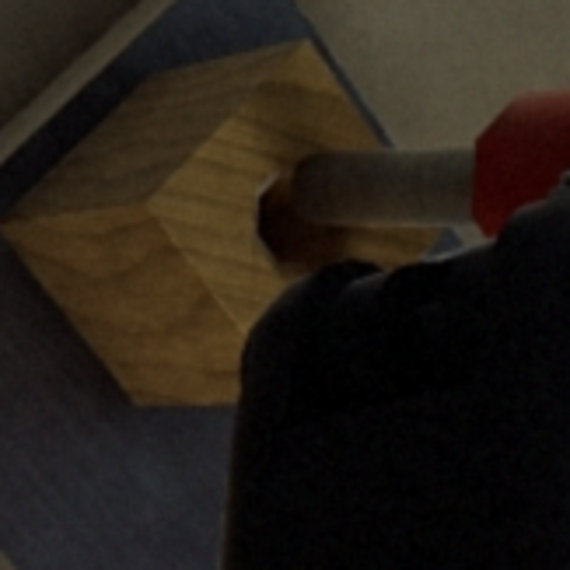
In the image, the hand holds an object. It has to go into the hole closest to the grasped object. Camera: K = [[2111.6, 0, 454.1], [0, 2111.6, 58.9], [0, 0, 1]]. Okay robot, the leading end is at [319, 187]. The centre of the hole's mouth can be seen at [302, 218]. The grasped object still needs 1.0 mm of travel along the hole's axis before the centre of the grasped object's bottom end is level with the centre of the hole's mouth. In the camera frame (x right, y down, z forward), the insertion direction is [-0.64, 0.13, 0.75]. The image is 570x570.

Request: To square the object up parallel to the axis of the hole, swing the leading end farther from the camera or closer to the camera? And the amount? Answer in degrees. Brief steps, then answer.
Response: If it were straight, the object would be seen about 37° from end-on
It's seen about 33° from end-on
Its tail end leans 37 - 33 = 4° closer to the camera, so its leading end points farther from the camera
=> closer, 4 degrees

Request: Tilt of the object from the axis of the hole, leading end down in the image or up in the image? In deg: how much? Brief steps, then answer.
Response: Leading end at [319, 187]
30 mm back along its center line: [477, 185]
If it were straight, that would be at [490, 163]
The difference has a component of 20.3 px down in the image
At about 9.6 px/mm, that's 20.3 / 9.6 = 2.1 mm
Its tail end leans asin(2.1 / 30) = 4° that way, so its leading end points up in the image
=> up, 4 degrees

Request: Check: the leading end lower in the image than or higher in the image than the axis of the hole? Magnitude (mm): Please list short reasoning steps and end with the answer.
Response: Leading end at [319, 187], hole at [302, 218]
Gap along the axis ≈ 1.0 mm
Pushed straight in, it lands at [314, 188]
Its miss has a component of 27.7 px up in the image
Scale that way ≈ 8.69 px/mm
Offset = 27.7 / 8.69 = 3.2 mm
=> higher, 3.2 mm

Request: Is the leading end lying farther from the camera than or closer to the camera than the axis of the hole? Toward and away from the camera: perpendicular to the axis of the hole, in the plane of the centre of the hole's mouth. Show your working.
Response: Leading end at [319, 187], hole at [302, 218]
Gap along the axis ≈ 1.0 mm
Pushed straight in, it lands at [314, 188]
Its miss has a component of 14.9 px farther from the camera
Scale that way ≈ 6.99 px/mm
Offset = 14.9 / 6.99 = 2.1 mm
=> farther
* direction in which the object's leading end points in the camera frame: [-0.60, 0.06, 0.80]
